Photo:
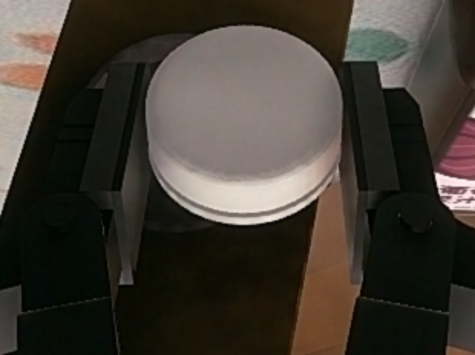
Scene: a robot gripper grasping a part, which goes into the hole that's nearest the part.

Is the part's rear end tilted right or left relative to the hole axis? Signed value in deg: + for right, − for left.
2

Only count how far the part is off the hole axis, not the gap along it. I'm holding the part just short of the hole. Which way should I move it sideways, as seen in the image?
Left.

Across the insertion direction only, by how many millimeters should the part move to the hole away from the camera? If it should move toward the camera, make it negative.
+7 mm

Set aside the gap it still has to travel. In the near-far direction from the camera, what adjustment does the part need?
Move it farther from the camera.

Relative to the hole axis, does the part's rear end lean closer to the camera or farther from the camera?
farther

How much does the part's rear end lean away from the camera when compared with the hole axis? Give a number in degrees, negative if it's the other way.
14
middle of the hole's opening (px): (178, 127)
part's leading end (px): (245, 139)
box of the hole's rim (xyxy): [80, 40, 276, 224]
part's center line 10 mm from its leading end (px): (244, 109)
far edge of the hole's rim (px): (167, 41)
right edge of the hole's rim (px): (275, 114)
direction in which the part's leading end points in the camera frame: [0.00, 0.64, 0.77]
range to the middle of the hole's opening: 19.1 cm
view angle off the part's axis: 34°
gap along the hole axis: 7 mm
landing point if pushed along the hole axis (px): (245, 151)
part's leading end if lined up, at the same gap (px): (175, 115)
